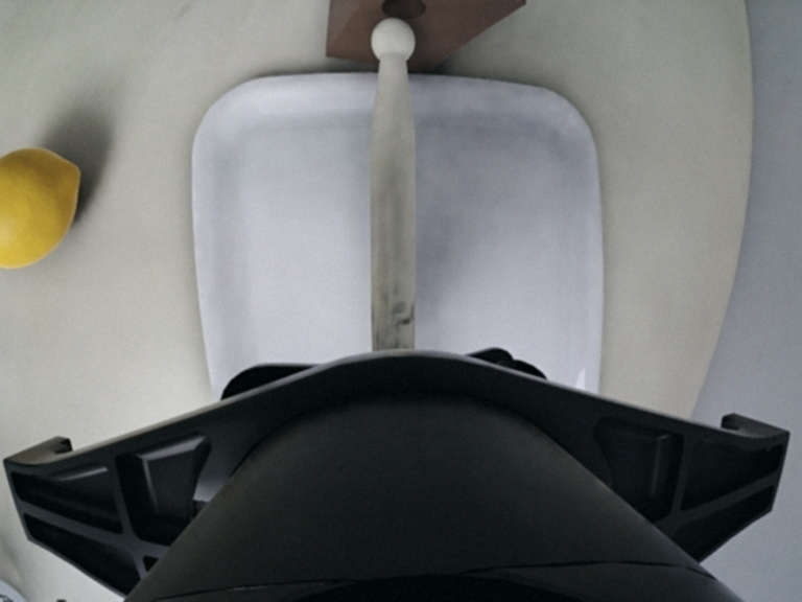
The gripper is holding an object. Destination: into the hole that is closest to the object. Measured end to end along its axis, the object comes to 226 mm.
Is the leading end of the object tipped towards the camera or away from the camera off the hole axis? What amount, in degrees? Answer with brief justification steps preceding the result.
Leading end at x=393, y=20
50 mm back along its center line: x=392, y=146
If it were straight, that would be at x=391, y=146
The difference has a component of 0.1 px away from the camera
At about 0.81 px/mm, that's 0.1 / 0.81 = 0.1 mm
Its rear end leans asin(0.1 / 50) = 0° that way
So: 0 degrees

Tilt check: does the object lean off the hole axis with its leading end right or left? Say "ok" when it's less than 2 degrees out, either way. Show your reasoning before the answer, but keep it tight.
Leading end at x=393, y=20
50 mm back along its center line: x=392, y=146
If it were straight, that would be at x=391, y=146
The difference has a component of 1.5 px right
At about 3.06 px/mm, that's 1.5 / 3.06 = 0.5 mm
Its rear end leans asin(0.5 / 50) = 1° that way, so its leading end points left
So: ok

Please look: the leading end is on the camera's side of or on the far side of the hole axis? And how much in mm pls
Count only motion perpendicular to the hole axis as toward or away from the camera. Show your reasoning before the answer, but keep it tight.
Leading end at x=393, y=20, hole at x=403, y=8
Gap along the axis ≈ 3.1 mm
Pushed straight in, it lands at x=393, y=14
Its miss has a component of 6.1 px away from the camera
Scale that way ≈ 1.49 px/mm
Offset = 6.1 / 1.49 = 4.1 mm
So: 4.1 mm to the far side
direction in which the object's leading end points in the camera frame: [0.00, -0.99, -0.12]
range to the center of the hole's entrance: 15.1 cm
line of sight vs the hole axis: 54 degrees
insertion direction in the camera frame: [0.01, -0.99, -0.12]
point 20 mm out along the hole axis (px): x=403, y=53
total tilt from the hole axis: 1 degree
